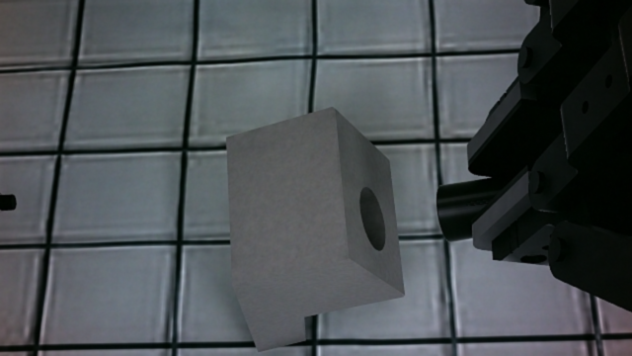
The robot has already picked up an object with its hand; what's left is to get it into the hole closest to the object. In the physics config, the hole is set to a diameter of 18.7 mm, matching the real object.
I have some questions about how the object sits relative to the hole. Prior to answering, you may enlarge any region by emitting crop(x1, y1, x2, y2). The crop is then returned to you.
crop(320, 126, 550, 356)
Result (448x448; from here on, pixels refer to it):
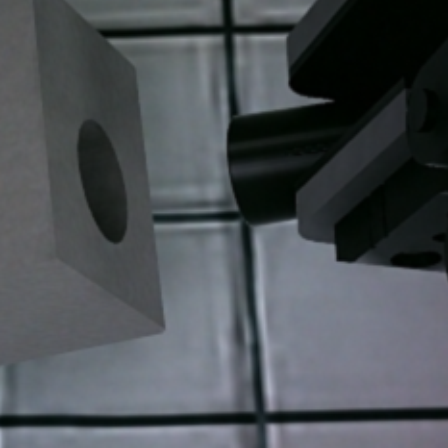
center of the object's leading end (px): [243, 171]
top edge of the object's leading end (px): [234, 115]
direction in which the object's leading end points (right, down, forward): [-0.91, 0.17, 0.38]
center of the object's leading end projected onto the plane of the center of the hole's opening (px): [100, 204]
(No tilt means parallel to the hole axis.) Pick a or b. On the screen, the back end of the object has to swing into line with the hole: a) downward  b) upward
b
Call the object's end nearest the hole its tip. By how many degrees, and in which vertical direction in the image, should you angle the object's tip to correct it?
3.7° down
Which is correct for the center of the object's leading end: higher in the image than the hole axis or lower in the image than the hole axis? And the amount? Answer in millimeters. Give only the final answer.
3.2 mm lower
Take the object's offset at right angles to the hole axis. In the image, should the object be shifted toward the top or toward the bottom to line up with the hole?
Toward the top
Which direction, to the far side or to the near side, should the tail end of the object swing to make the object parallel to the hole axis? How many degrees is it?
0.8° to the far side
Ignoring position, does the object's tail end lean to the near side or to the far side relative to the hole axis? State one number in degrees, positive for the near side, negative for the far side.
0.8
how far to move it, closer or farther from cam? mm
farther, 3.7 mm
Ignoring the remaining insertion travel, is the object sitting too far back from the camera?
No.
